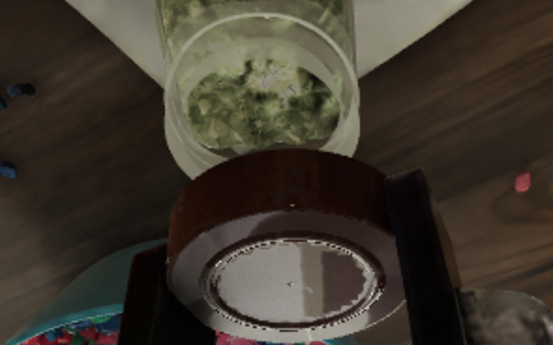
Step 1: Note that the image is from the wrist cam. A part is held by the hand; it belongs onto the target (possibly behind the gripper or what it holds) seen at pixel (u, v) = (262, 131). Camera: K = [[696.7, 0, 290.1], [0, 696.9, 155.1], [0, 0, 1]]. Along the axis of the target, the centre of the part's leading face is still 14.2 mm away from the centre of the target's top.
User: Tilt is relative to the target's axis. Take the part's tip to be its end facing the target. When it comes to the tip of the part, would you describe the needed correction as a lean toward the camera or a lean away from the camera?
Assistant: Away
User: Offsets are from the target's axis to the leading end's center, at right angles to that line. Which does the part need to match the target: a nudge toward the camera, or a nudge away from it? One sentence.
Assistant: It needs a nudge toward the camera.
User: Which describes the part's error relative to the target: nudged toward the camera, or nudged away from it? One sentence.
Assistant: It's nudged away from the camera.
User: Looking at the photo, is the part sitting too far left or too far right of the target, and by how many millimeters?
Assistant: Too far right, 5.0 mm
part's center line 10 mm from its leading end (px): (292, 273)
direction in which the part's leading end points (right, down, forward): [-0.03, -0.74, 0.68]
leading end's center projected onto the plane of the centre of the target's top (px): (288, 180)
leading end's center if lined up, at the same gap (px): (262, 177)
